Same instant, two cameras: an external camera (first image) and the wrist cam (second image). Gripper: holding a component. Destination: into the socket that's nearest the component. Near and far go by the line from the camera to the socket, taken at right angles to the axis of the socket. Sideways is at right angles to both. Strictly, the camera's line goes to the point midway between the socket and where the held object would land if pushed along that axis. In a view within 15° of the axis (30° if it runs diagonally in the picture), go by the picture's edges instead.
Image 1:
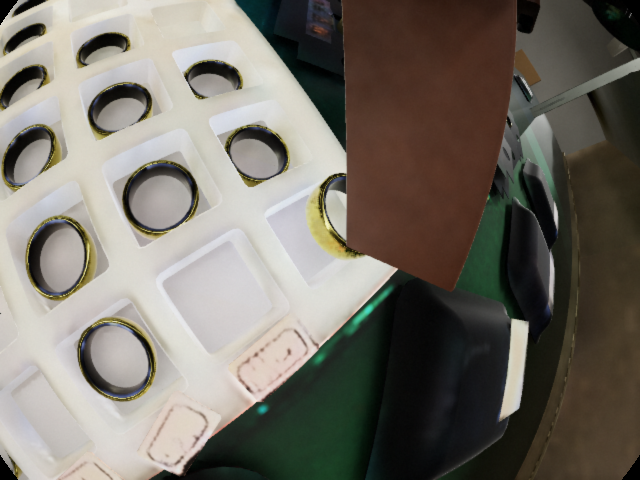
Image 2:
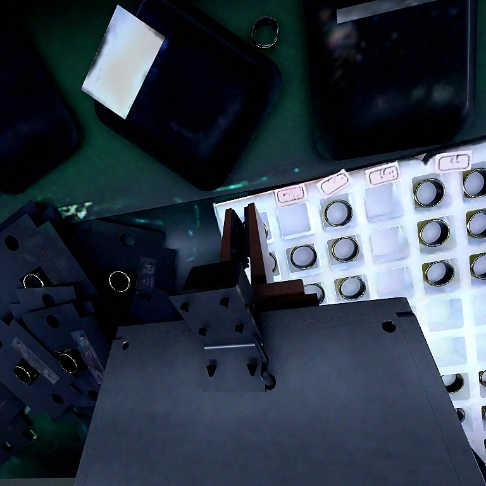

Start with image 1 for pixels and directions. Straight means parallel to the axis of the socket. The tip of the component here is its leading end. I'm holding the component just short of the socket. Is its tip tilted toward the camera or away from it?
Toward the camera.
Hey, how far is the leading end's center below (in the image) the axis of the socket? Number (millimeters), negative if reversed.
0.0
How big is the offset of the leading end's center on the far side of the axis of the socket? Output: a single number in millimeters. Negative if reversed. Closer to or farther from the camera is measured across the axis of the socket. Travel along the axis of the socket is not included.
0.1
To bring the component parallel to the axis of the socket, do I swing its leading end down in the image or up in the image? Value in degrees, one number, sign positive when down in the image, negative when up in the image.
-4
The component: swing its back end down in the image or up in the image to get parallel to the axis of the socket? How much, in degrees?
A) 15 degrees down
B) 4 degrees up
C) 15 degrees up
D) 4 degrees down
D
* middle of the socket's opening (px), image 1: [319, 231]
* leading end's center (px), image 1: [340, 221]
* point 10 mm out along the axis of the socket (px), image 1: [337, 222]
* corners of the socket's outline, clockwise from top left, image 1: [262, 213], [326, 178], [366, 245], [312, 291]
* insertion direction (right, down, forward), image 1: [-0.50, 0.21, 0.84]
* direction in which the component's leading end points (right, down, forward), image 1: [-0.53, 0.31, 0.79]
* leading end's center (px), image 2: [254, 231]
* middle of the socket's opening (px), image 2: [254, 229]
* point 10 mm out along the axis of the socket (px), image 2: [254, 231]
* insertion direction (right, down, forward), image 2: [0.10, -0.17, 0.98]
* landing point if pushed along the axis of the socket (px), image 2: [254, 229]
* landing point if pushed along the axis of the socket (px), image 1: [320, 230]
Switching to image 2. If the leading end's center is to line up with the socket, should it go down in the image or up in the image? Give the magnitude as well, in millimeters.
0.0 mm
